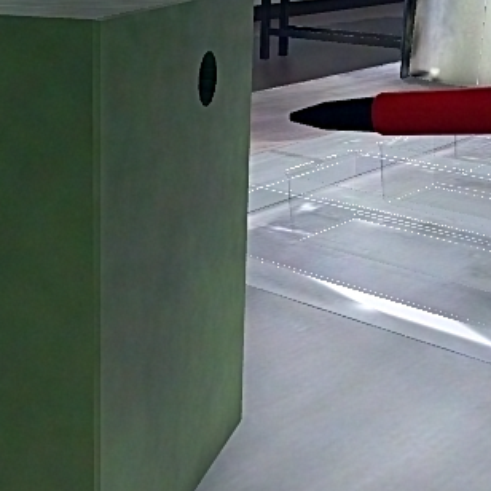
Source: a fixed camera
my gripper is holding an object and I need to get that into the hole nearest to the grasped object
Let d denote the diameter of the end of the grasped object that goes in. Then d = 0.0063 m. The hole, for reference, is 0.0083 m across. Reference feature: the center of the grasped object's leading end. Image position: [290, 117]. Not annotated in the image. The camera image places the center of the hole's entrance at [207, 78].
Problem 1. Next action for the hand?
Swing the object's back end 6° toward the bottom of the picture and 3° further from the camera, pivoting on its leading end. Shift the object 4.6 mm toward the top of the picture and 0.9 mm further from the camera. Then guide it straight in.
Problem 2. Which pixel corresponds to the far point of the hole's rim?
[216, 79]
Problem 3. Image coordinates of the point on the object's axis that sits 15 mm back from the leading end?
[398, 113]
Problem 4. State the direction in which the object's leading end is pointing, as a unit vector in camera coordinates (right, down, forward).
[-0.89, 0.03, 0.45]
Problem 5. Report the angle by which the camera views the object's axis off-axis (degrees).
73
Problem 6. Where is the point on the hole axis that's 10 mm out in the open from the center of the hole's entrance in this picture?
[273, 83]
